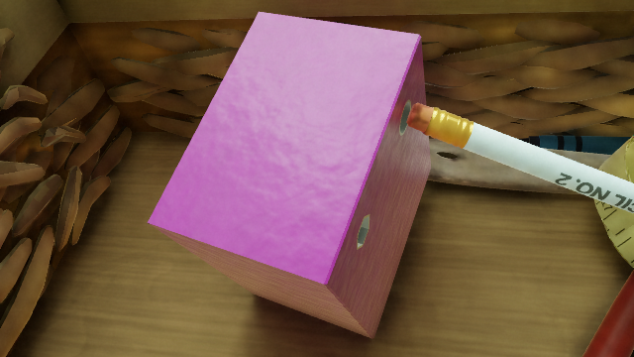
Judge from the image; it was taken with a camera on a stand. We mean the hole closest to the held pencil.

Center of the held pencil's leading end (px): (410, 113)
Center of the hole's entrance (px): (405, 117)
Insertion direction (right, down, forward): [-0.90, -0.24, 0.36]
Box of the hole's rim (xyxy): [400, 101, 410, 133]
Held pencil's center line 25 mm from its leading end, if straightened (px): (508, 133)
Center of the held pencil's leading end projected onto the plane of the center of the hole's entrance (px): (404, 112)
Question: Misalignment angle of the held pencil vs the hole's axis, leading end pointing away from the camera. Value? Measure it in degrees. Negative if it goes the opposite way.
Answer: -20
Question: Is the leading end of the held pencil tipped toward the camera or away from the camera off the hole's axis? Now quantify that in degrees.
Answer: 20° toward
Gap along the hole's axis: 2 mm
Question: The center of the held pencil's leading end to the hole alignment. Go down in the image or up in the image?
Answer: Down
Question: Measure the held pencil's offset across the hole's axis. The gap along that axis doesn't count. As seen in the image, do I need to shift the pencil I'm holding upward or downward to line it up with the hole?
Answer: downward
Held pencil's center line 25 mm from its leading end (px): (498, 147)
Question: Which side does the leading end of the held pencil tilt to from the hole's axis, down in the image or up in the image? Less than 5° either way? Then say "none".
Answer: Up
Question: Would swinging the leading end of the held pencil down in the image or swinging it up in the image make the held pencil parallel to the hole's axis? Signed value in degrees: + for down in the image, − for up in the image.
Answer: 9
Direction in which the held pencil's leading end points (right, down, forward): [-0.93, -0.36, 0.00]
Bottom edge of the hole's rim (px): (401, 133)
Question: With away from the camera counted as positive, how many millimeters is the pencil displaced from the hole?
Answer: -3 mm
